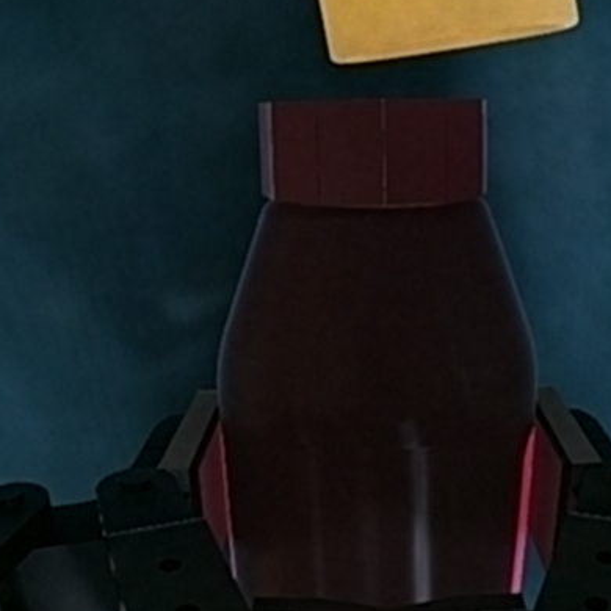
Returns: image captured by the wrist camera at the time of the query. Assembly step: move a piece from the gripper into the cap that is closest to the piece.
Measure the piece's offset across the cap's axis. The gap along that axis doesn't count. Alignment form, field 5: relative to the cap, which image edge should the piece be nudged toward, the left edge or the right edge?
Right edge
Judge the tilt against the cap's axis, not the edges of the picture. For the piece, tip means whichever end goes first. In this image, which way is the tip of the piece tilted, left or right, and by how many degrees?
Right, 9 degrees
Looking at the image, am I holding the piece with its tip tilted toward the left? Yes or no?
No
